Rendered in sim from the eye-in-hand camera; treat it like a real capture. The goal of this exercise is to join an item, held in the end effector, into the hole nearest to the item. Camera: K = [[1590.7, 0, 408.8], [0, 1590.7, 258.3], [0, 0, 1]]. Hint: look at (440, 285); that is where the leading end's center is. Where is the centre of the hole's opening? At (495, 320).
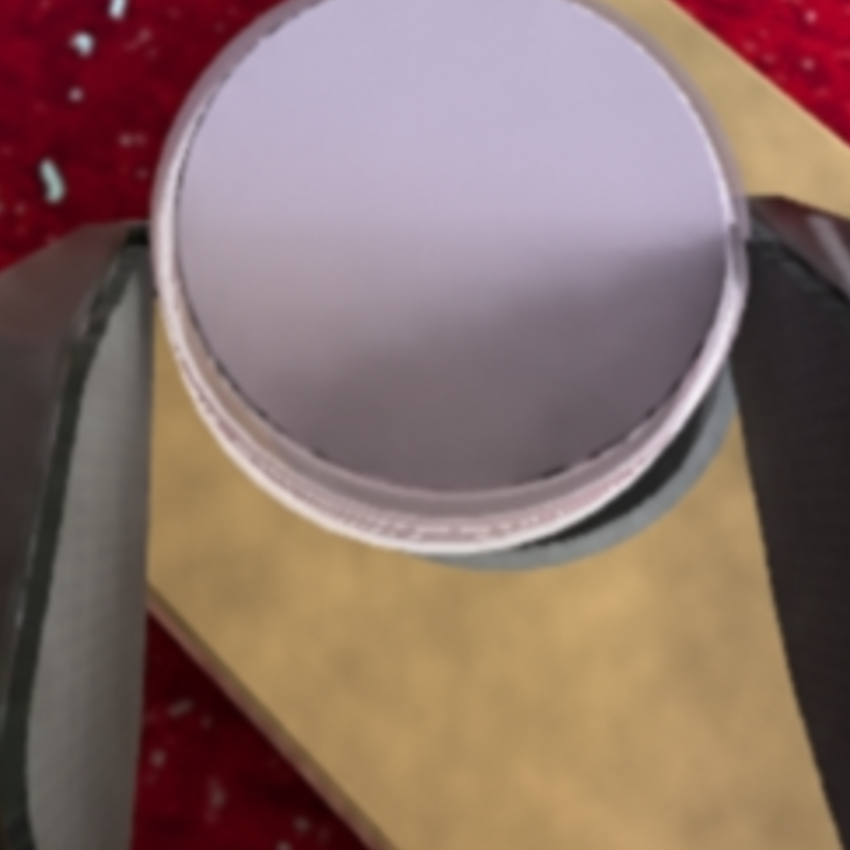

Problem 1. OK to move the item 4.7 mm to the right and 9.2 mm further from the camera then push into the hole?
Not yet. Tilt the item's top 3° further from the camera, pivoting on its leading end. Then make that move, and push it straight in.
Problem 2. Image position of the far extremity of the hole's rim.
(528, 119)
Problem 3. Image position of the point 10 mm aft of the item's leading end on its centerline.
(449, 235)
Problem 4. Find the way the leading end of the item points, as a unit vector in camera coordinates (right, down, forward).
[-0.04, 0.34, 0.94]
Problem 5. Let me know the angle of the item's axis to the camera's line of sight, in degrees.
19°
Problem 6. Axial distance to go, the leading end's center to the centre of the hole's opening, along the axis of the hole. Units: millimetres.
28.2 mm
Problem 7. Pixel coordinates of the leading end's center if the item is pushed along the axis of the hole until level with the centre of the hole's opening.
(426, 408)
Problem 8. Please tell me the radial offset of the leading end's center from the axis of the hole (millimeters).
10.4 mm
